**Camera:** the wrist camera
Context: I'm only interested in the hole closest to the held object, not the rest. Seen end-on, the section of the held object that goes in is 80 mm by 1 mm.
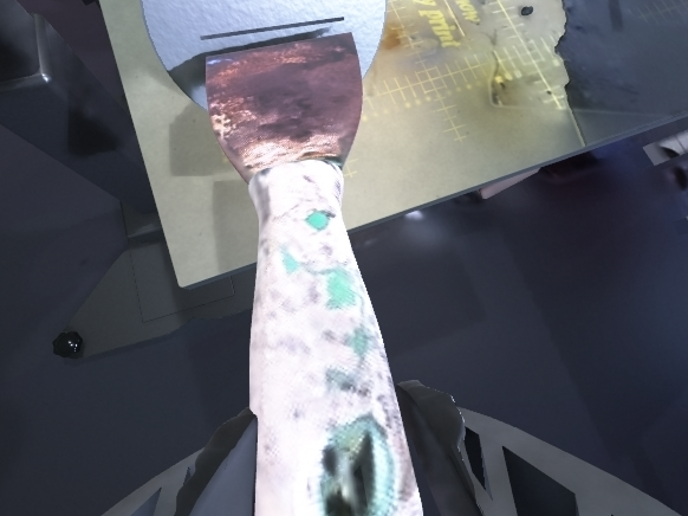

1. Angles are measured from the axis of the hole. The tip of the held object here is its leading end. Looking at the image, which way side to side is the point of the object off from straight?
Right
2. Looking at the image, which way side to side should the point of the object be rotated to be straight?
Left
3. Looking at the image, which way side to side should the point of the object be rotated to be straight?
Left
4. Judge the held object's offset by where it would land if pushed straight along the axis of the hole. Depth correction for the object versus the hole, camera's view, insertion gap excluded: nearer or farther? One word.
nearer
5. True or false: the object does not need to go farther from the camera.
True
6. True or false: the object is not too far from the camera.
False
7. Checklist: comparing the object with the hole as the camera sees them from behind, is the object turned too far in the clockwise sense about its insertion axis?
No
